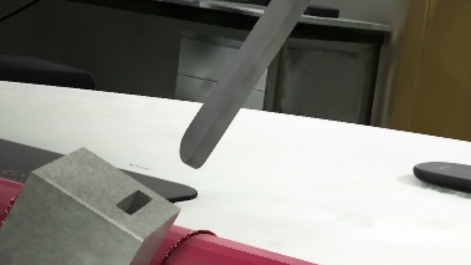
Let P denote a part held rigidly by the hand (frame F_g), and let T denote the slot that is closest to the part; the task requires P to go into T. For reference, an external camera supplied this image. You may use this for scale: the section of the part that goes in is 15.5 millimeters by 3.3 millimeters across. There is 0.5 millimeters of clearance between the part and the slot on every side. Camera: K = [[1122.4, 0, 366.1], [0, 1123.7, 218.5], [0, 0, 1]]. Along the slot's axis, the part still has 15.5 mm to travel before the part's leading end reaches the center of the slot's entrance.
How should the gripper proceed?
Swing the part's rear end 2° to the left, pivoting on its leading end. Roll it 24° clockwise, as seen from its rear end. Shift the part 5.0 mm to the left and 2.9 mm further from the camera. Then slide it straight in.
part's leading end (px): (186, 159)
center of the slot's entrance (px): (134, 202)
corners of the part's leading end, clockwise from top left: (177, 145), (189, 152), (195, 174), (182, 168)
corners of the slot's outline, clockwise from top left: (114, 205), (138, 189), (153, 199), (130, 215)
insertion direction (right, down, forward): [-0.53, 0.81, 0.26]
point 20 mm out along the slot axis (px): (178, 127)
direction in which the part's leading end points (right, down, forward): [-0.56, 0.79, 0.24]
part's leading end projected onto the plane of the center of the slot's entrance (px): (152, 217)
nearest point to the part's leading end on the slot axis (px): (168, 144)
